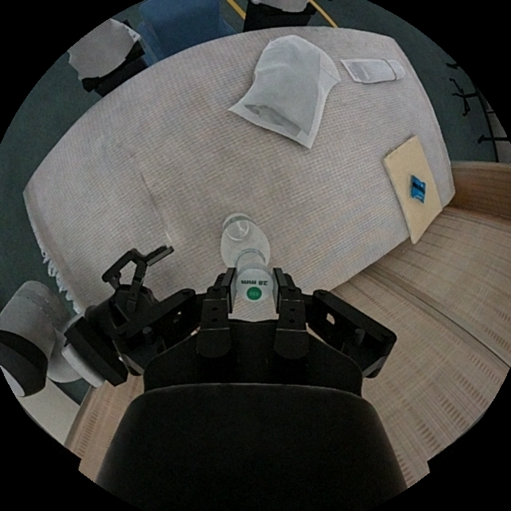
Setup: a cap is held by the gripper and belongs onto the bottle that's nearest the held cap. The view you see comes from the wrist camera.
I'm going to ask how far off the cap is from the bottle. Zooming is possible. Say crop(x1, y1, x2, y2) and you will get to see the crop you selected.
crop(210, 230, 310, 330)
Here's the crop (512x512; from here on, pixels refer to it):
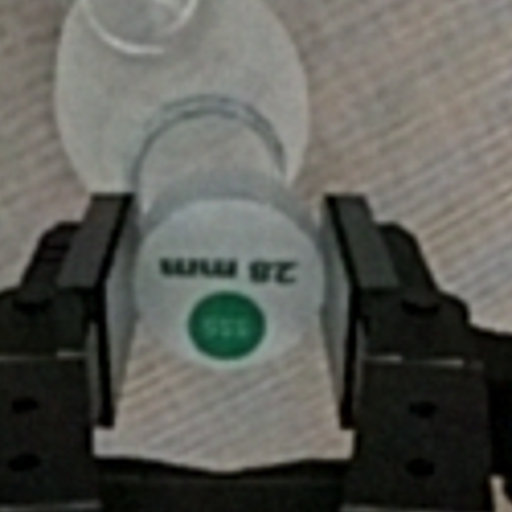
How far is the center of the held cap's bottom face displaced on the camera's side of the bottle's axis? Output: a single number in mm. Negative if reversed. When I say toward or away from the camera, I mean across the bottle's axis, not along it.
-2.2
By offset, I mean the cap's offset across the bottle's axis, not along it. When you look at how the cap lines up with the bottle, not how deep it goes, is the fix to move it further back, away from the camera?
No
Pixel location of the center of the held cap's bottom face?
[228, 252]
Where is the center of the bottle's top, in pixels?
[215, 205]
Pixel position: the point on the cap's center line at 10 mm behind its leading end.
[228, 277]
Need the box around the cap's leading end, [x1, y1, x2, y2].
[135, 164, 320, 334]
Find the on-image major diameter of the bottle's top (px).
144 px
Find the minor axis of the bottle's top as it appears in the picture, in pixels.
133 px
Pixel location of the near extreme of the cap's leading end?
[198, 168]
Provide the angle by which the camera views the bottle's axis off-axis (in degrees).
22°
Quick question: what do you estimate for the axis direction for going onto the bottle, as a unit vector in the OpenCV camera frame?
[-0.15, -0.29, 0.95]
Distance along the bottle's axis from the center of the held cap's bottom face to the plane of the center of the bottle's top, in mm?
15.8 mm
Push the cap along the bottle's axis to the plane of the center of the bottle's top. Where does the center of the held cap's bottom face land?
[215, 217]
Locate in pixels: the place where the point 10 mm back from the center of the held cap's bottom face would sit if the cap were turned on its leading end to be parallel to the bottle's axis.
[237, 277]
